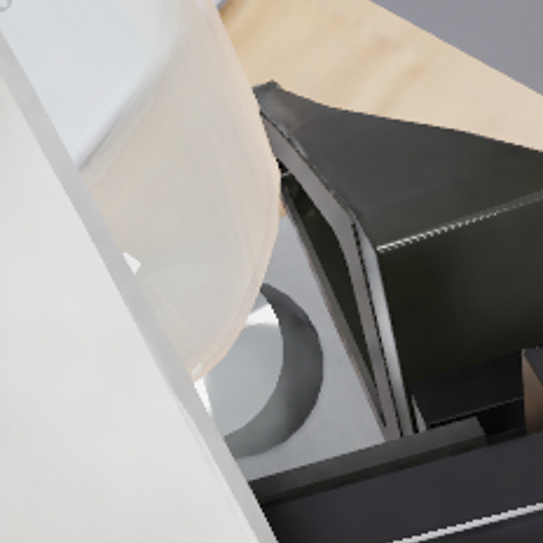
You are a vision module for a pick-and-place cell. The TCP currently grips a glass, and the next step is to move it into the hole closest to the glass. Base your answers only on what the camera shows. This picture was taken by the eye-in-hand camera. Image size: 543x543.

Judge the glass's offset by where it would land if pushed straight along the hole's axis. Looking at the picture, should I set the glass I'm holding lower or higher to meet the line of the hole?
lower

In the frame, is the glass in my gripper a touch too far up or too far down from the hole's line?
up

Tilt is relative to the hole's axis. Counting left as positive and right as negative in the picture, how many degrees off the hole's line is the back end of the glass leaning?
-5°

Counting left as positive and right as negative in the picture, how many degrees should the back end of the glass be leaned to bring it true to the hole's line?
5°

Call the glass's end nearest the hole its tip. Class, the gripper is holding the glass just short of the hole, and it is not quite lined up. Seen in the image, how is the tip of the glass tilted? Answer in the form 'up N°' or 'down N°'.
up 3°

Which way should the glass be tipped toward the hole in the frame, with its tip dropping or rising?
dropping

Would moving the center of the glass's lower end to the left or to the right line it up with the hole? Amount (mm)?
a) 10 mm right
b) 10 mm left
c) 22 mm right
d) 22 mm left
a
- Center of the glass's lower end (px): (191, 350)
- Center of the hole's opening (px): (230, 365)
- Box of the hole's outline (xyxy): [142, 278, 323, 459]
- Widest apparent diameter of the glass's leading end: 181 px
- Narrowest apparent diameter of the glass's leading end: 176 px
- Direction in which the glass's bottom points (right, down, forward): [0.24, 0.30, 0.92]

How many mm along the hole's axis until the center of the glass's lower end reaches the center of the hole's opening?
Unclear from this far: probably 0 to 28 mm. A closer look would help.
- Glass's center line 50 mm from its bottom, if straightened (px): (147, 309)
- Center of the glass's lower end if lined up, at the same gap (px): (222, 357)
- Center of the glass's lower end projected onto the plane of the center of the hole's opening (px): (200, 358)
